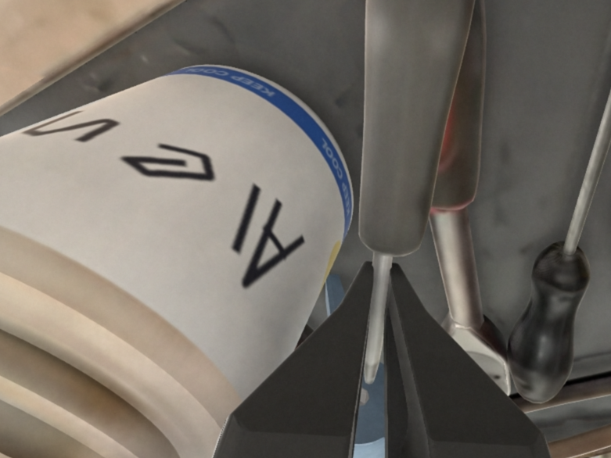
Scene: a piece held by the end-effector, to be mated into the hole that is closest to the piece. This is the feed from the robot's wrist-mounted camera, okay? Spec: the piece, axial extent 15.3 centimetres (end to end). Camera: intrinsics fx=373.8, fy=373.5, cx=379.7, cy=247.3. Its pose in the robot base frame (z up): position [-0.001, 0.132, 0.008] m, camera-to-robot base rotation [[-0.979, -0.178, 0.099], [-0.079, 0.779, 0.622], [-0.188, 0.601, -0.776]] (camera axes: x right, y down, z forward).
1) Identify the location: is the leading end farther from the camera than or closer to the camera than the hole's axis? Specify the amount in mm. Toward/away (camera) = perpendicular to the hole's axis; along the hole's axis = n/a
farther, 1.7 mm
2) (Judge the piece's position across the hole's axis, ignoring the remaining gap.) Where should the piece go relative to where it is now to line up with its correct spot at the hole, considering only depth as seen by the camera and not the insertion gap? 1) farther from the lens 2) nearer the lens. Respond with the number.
2
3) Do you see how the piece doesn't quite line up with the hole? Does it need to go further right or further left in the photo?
It needs to go further left.
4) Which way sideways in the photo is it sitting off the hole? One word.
right
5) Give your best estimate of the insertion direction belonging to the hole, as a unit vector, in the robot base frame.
[0.00, 1.00, 0.00]
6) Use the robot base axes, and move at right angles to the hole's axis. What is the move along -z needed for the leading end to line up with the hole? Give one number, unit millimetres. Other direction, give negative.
-2.2
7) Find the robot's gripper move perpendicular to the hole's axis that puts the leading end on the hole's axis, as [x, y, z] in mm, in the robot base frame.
[3.4, 0.0, 2.2]
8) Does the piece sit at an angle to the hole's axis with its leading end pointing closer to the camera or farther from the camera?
closer
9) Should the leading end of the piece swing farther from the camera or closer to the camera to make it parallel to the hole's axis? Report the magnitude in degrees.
farther, 8 degrees
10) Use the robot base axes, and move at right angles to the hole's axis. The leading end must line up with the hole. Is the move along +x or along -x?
+x
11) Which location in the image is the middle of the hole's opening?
(358, 396)
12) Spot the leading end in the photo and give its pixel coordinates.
(369, 381)
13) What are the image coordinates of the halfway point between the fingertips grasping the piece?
(379, 274)
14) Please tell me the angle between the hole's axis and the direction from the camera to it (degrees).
30 degrees
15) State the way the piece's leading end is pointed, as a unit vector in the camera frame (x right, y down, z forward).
[-0.09, 0.86, 0.50]
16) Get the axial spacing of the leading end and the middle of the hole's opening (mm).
9.1 mm
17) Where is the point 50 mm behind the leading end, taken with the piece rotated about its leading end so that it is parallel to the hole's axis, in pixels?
(378, 294)
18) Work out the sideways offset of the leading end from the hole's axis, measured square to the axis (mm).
4.0 mm
